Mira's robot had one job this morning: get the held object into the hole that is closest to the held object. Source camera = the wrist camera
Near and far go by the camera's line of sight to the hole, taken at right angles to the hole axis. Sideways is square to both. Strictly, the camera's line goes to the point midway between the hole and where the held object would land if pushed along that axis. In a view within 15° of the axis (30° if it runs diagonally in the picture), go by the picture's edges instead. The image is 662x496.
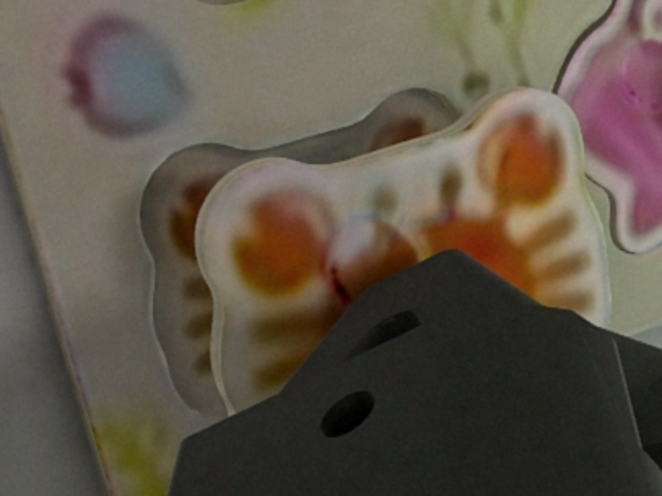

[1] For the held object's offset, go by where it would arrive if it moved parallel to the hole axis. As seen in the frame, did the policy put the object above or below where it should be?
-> Above
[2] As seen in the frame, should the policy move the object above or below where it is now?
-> Below
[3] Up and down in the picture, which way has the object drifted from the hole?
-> Up
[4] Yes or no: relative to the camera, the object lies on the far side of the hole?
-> No
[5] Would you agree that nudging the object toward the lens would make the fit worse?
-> Yes
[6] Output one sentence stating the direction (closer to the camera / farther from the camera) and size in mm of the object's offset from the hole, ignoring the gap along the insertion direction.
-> The object is 4 mm closer to the camera.
